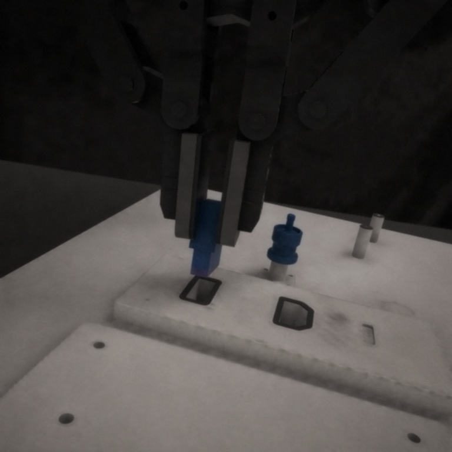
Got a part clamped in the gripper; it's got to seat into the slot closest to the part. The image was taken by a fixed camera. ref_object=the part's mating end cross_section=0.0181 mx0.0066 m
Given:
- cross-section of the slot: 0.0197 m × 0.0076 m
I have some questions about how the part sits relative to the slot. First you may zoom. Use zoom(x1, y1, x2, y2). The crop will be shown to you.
zoom(120, 170, 280, 330)
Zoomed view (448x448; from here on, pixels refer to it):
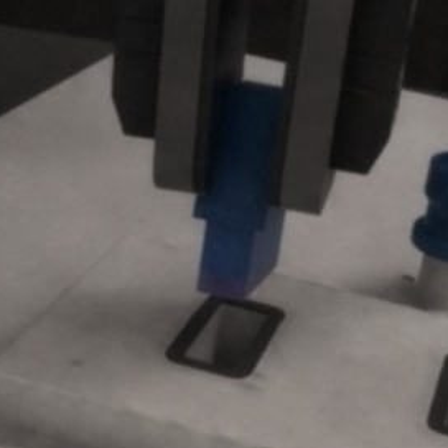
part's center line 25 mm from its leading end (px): (266, 103)
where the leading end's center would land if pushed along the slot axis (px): (229, 333)
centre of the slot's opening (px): (228, 333)
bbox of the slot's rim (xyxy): [180, 299, 271, 370]
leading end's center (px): (238, 278)
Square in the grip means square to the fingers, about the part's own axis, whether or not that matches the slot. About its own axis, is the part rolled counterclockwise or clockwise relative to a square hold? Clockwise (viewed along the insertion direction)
clockwise
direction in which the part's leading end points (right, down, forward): [-0.16, 0.96, 0.22]
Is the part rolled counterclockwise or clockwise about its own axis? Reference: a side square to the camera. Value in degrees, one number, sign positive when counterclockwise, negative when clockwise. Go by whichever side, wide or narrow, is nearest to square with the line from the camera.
-13
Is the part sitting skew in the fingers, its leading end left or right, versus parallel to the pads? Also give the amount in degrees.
left, 1 deg
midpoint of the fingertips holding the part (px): (255, 129)
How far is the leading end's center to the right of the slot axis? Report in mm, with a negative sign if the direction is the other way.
+0.1
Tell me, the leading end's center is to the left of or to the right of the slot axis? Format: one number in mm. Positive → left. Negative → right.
-0.1
